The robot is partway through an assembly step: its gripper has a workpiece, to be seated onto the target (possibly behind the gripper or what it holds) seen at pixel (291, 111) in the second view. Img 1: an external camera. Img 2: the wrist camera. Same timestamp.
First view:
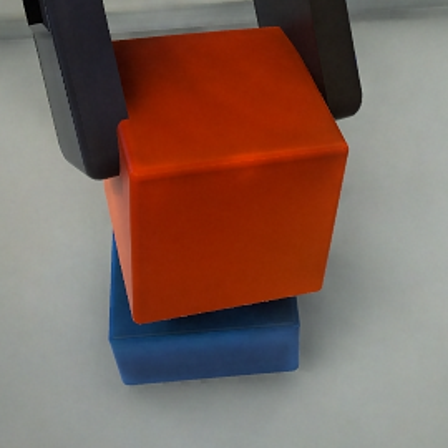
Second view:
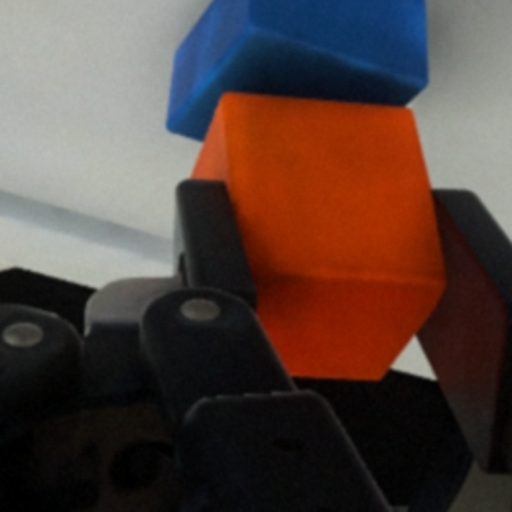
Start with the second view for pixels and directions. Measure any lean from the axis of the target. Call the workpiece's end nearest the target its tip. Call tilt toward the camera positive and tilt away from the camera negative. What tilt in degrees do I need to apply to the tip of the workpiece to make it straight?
+4°
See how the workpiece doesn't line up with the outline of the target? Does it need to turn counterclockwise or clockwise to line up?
clockwise
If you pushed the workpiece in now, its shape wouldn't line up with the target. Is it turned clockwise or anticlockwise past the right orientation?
It's turned anticlockwise past it.
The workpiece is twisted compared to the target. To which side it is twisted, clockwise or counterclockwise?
Counterclockwise
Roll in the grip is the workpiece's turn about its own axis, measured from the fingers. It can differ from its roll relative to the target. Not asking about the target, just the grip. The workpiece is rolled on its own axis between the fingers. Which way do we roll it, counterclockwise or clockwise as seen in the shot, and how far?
Counterclockwise, 8°
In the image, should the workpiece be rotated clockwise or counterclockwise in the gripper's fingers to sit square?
counterclockwise
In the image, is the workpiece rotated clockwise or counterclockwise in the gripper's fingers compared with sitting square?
clockwise
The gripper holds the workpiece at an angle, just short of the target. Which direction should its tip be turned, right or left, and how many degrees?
Right, 9 degrees
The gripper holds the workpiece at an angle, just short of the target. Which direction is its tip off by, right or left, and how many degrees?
Left, 9 degrees
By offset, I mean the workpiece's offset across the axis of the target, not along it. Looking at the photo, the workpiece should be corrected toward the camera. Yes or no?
Yes
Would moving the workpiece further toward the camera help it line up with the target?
Yes
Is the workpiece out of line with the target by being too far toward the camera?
No
